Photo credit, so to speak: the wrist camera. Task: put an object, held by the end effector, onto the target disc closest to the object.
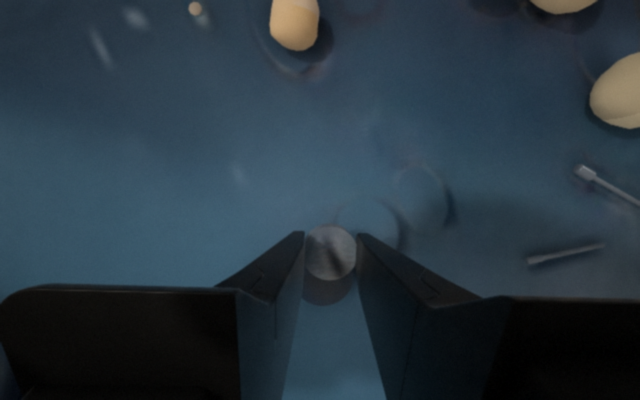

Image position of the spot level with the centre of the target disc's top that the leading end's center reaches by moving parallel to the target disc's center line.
[325, 233]
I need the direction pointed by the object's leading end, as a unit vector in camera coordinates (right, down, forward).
[-0.04, -0.12, 0.99]
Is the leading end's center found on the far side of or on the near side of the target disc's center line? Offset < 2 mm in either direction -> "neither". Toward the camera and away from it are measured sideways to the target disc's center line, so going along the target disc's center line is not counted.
Near side
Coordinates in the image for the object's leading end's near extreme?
[325, 223]
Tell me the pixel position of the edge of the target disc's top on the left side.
[292, 281]
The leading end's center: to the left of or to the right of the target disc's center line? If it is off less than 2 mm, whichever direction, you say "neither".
Right
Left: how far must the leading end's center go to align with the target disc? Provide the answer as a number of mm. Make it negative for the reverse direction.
4
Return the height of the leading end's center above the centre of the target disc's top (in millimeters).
30
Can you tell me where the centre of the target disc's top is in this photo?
[323, 276]
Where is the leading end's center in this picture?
[329, 249]
